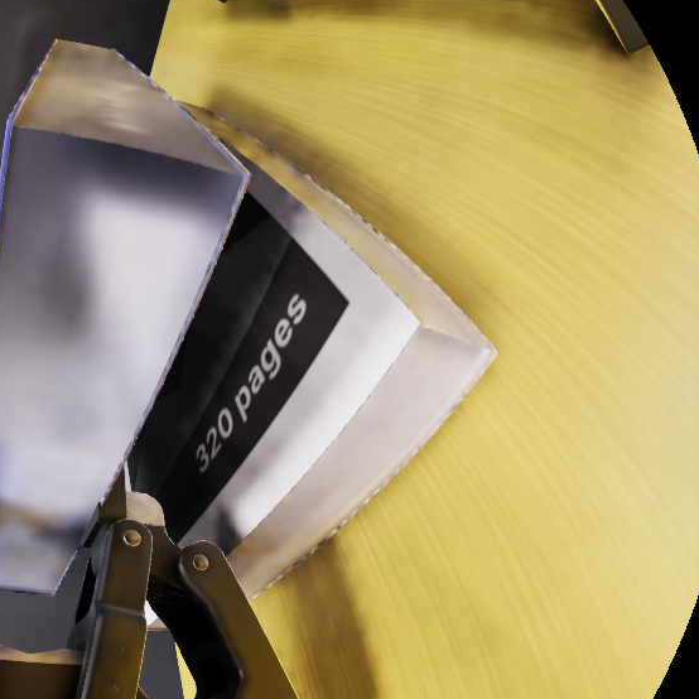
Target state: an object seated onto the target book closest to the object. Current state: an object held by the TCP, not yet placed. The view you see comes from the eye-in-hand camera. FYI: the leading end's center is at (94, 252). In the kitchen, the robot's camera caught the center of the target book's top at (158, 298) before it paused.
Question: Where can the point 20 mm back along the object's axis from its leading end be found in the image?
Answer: (49, 244)
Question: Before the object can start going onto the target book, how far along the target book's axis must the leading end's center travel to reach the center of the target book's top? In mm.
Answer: 37 mm
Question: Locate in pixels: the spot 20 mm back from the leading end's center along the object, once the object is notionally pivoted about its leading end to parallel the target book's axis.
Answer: (49, 244)
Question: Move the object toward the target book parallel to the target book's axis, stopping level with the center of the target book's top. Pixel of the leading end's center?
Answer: (172, 267)
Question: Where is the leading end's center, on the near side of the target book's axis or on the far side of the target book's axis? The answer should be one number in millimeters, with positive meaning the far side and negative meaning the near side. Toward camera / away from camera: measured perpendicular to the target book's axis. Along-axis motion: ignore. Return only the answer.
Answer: -11
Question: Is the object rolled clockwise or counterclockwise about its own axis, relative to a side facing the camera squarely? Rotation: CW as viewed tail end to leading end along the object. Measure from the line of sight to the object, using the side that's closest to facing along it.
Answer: Clockwise
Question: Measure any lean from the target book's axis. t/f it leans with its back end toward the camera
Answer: false
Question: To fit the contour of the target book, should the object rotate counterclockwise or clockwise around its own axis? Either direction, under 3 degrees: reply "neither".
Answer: neither
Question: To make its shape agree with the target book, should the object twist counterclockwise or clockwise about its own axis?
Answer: Counterclockwise
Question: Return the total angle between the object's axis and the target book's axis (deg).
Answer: 3
